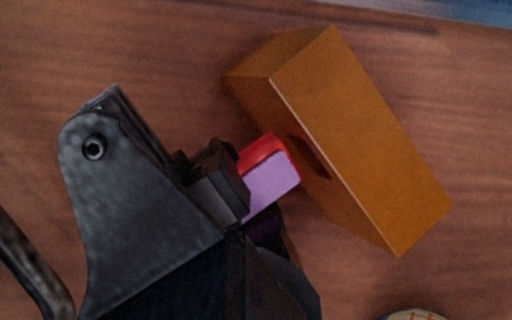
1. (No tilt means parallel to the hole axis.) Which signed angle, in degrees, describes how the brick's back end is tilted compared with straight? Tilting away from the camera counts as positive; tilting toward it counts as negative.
+4°
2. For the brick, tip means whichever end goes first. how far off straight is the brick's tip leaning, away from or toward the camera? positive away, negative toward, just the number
-4°
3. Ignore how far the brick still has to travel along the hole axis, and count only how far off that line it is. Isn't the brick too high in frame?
Yes
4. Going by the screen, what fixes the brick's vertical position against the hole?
Bring it lower
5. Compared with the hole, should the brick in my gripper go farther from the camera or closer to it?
It should go closer to the camera.
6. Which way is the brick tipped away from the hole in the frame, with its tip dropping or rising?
dropping
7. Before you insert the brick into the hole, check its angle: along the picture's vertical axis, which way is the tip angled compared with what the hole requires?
Down
